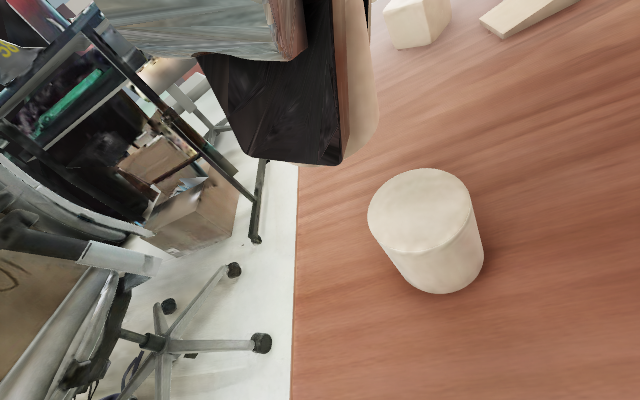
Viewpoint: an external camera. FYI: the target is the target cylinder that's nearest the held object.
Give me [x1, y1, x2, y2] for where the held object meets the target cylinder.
[240, 20, 560, 340]
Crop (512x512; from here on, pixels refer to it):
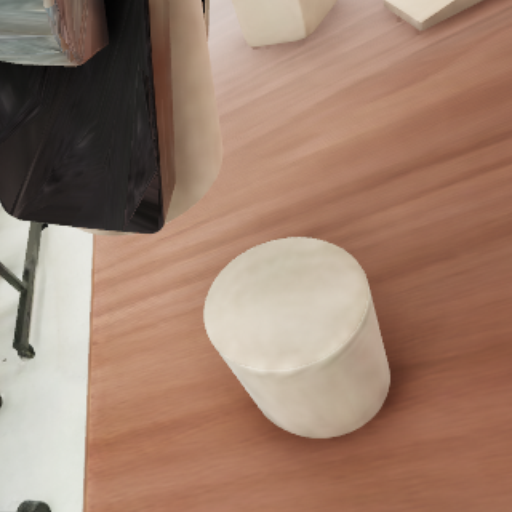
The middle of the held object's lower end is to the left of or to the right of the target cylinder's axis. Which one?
Left
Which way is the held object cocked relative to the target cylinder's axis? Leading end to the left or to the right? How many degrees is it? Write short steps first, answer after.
Leading end at x=133, y=167
10 mm back along its center line: x=114, y=116
If it were straight, that would be at x=101, y=116
The difference has a component of 12.4 px to the right
At about 6.89 px/mm, that's 12.4 / 6.89 = 1.8 mm
Its tail end leans asin(1.8 / 10) = 10° that way, so its leading end points to the left
Final answer: Left, 10°
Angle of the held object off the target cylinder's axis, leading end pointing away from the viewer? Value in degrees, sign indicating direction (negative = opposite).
10
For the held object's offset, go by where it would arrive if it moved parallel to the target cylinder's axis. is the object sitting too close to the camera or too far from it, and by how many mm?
too far from the camera, 14.0 mm
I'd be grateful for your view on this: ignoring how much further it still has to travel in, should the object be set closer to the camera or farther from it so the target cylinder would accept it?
closer
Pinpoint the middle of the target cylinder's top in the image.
x=278, y=297
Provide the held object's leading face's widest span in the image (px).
178 px
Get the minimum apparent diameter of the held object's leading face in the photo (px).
117 px
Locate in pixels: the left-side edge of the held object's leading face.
x=52, y=203
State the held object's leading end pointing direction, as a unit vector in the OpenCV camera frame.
[0.28, 0.54, 0.79]
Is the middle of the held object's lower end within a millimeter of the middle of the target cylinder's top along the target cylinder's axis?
No
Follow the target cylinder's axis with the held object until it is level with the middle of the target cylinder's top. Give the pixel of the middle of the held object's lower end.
x=201, y=275
